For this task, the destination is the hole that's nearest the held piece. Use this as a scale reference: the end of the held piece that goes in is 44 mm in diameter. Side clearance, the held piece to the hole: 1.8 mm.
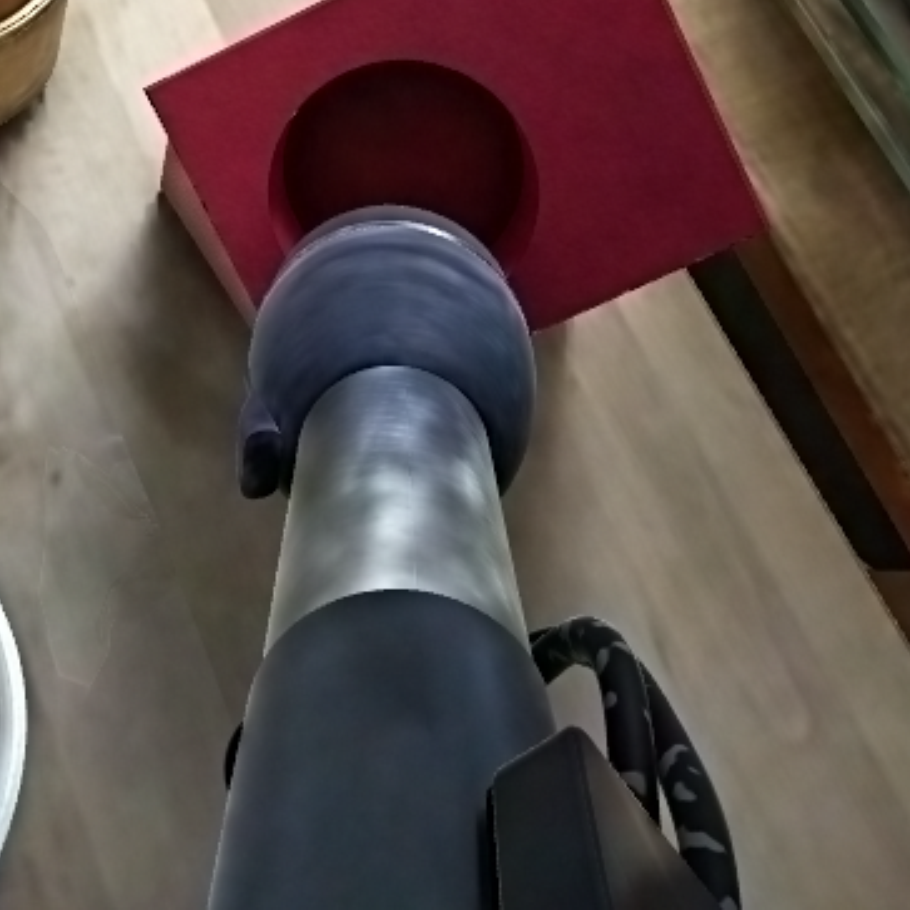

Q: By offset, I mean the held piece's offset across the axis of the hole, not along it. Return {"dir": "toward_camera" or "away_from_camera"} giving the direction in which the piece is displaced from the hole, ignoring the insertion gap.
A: {"dir": "away_from_camera"}
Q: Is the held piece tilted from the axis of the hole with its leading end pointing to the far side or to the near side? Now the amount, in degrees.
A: 2° to the near side
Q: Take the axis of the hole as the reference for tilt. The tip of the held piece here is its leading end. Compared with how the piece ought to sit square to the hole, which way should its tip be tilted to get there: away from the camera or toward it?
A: Away from the camera
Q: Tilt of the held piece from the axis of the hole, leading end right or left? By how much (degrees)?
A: 1° left
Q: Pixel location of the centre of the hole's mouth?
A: (402, 194)
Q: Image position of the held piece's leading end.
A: (390, 324)
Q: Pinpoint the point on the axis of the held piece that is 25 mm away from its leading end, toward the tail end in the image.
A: (391, 386)
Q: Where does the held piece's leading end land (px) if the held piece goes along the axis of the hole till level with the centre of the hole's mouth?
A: (391, 306)
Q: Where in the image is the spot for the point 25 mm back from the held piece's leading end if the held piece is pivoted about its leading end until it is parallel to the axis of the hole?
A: (389, 379)
